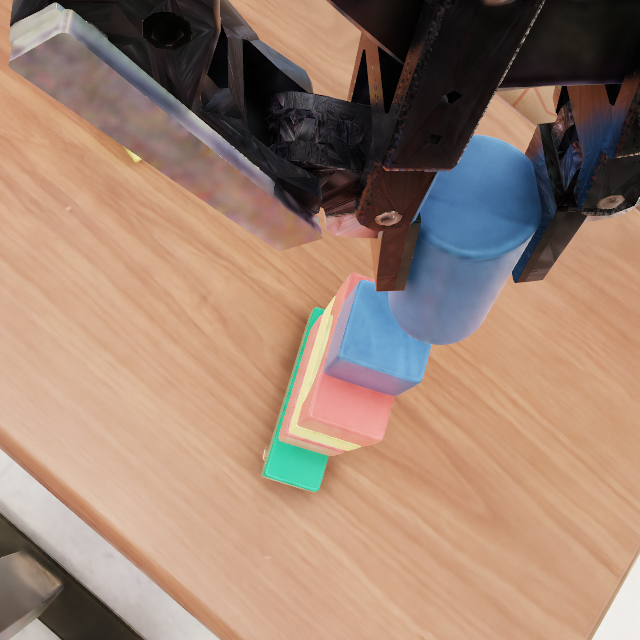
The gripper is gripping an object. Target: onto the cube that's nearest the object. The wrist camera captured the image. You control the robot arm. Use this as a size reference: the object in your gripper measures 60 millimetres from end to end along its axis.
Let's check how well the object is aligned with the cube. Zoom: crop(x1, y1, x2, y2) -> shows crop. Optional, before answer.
crop(230, 80, 580, 430)
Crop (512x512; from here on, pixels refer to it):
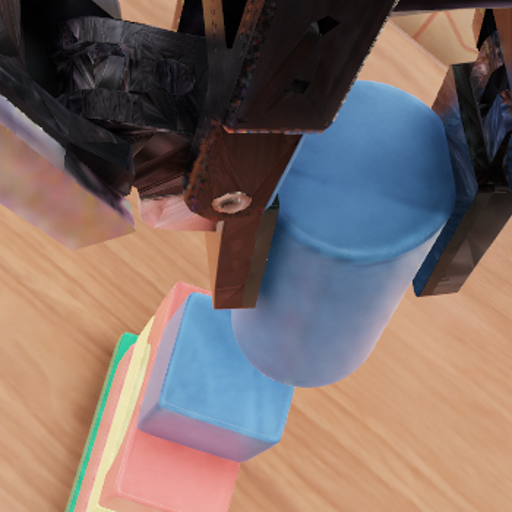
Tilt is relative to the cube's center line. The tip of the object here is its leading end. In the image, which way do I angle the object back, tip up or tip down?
Tip up
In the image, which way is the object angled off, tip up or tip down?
Tip down
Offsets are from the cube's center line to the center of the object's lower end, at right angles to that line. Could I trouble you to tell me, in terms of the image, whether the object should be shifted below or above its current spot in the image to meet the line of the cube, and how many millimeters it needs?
Below, 3.3 mm
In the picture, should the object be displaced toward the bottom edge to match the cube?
Yes
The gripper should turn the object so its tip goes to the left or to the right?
So the tip goes to the left.
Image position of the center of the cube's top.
(236, 365)
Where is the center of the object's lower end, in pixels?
(304, 318)
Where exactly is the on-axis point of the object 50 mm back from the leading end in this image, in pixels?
(347, 201)
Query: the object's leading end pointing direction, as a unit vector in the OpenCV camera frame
[0.03, 0.33, 0.94]
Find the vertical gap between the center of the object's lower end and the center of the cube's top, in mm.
27.2 mm
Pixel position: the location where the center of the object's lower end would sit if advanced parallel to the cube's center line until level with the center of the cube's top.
(263, 352)
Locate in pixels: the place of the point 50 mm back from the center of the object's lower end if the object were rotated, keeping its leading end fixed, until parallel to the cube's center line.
(416, 225)
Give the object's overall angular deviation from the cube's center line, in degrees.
13°
